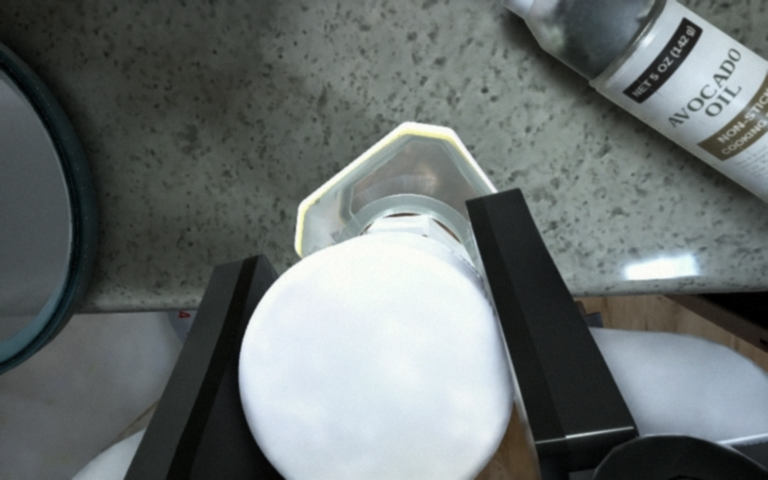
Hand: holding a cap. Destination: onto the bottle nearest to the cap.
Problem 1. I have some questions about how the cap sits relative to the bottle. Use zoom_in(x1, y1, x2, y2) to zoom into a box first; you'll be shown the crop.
zoom_in(210, 100, 590, 480)
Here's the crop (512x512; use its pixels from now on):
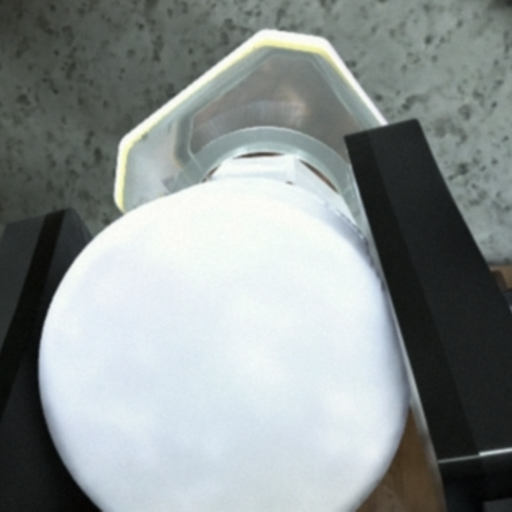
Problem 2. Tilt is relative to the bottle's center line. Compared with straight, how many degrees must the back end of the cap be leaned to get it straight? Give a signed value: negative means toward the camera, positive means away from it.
+7°
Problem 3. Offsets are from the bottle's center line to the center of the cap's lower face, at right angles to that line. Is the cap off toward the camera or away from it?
away
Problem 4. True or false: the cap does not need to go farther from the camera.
True
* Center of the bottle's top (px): x=259, y=268
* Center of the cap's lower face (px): x=247, y=315
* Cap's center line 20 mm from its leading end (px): x=218, y=372
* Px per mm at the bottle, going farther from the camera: 7.6
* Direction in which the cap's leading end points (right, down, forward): [0.14, -0.03, 0.99]
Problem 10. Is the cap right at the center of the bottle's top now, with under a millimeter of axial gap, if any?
No
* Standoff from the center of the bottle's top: 9.0 mm
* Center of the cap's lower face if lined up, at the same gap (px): x=256, y=292
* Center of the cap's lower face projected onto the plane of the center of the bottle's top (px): x=252, y=289
